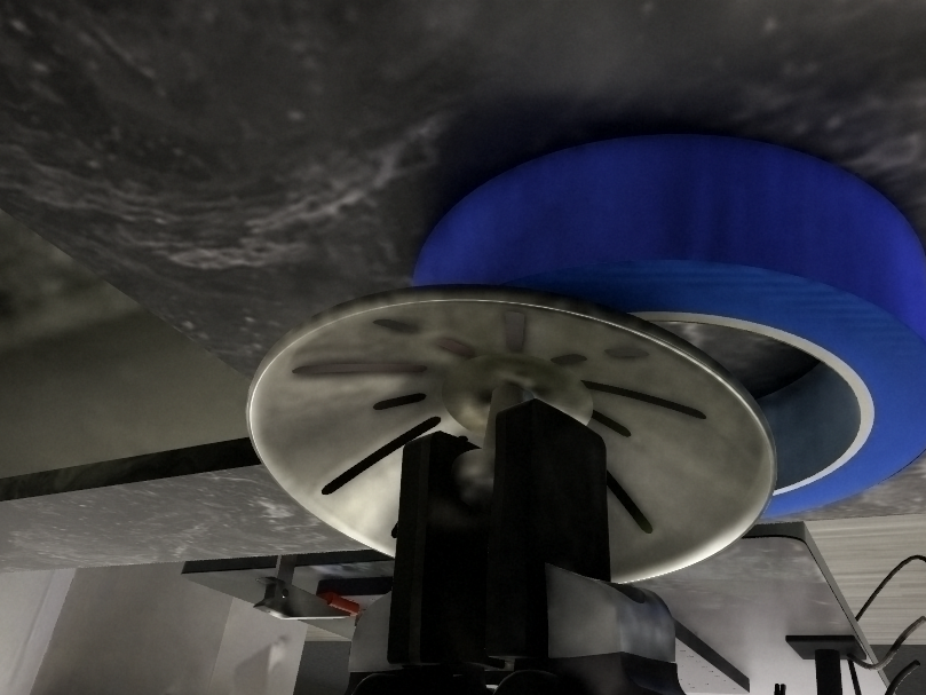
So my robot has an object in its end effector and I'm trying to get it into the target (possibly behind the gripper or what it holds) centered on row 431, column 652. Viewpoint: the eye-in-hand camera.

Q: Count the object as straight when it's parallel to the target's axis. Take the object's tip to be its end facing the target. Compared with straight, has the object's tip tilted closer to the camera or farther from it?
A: Farther from the camera.

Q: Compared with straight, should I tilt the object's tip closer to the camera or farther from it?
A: Closer to the camera.

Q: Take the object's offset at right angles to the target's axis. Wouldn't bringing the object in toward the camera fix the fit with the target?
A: No

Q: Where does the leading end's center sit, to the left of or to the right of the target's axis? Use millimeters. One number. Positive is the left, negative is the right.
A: 25.7

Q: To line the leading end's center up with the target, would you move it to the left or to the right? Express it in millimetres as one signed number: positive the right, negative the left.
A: 25.7
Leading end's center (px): (518, 395)
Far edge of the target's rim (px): (635, 503)
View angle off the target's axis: 62°
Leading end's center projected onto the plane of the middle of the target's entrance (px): (521, 369)
